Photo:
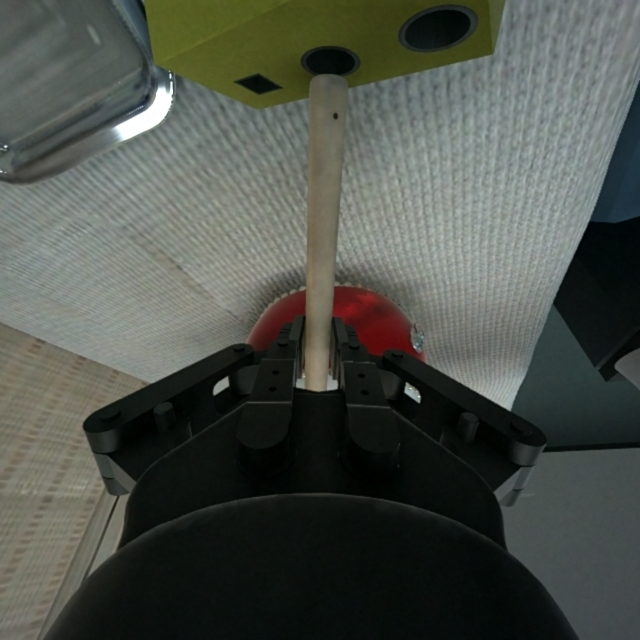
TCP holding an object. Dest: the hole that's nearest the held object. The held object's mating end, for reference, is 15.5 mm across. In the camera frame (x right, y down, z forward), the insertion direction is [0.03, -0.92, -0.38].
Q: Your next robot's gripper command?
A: Swing the object's tail end 6 deg closer to the camera, pivoting on its leading end. Shift the object 0.42 cm closer to the camera. Then push it straight in.
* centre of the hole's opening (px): x=330, y=63
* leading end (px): x=329, y=78
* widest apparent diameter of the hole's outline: 50 px
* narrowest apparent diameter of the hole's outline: 26 px
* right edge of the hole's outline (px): x=355, y=64
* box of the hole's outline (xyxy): [305, 49, 355, 75]
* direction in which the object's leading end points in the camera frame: [0.04, -0.88, -0.48]
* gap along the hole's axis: 0.29 cm
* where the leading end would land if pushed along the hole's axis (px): x=329, y=69
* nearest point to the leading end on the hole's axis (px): x=330, y=73
